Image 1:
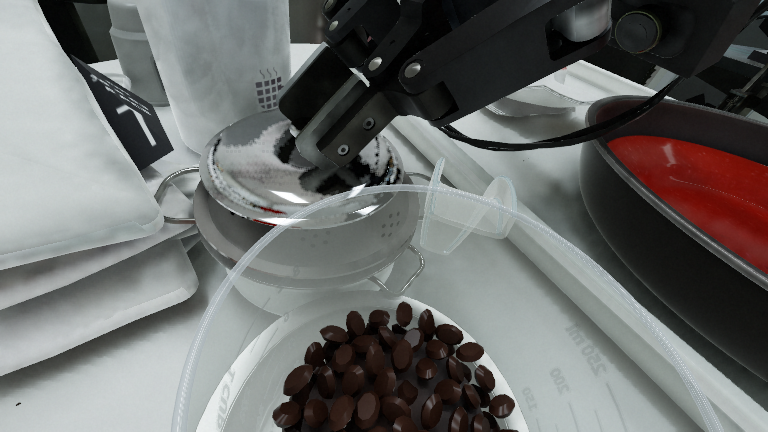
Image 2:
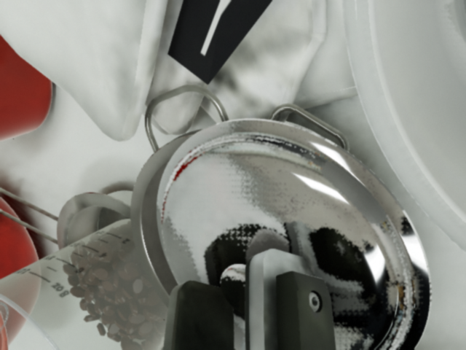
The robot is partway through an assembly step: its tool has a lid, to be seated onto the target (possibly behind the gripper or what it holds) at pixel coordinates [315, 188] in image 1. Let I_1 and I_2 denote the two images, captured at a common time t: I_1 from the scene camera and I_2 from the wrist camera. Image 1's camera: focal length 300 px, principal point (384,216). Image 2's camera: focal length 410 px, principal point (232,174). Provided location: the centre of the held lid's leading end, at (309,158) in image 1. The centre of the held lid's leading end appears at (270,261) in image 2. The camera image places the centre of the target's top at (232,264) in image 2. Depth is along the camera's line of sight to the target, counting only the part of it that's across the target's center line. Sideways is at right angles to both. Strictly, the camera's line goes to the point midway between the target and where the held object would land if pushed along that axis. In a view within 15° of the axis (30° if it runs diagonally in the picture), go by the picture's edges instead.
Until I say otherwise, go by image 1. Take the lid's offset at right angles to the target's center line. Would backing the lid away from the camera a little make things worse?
Yes
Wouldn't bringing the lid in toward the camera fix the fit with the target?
Yes
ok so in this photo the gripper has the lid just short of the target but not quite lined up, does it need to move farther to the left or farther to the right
farther to the right
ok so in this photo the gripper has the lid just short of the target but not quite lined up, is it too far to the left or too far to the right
too far to the left
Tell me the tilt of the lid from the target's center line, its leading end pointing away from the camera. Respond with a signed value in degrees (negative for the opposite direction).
+1
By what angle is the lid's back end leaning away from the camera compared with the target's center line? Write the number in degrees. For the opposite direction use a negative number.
-1
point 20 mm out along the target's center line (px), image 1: (316,151)
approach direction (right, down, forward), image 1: [-0.16, 0.72, 0.68]
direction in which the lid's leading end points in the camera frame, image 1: [-0.16, 0.70, 0.69]
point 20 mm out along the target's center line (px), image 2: (201,297)
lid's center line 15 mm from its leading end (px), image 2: (247,287)
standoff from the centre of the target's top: 3.4 mm
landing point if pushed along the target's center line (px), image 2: (275,255)
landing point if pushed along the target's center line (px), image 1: (309,163)
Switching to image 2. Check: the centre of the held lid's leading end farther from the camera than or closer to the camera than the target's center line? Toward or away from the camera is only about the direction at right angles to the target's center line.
closer
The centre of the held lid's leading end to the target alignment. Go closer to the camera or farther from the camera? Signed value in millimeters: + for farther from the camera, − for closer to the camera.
+17.7
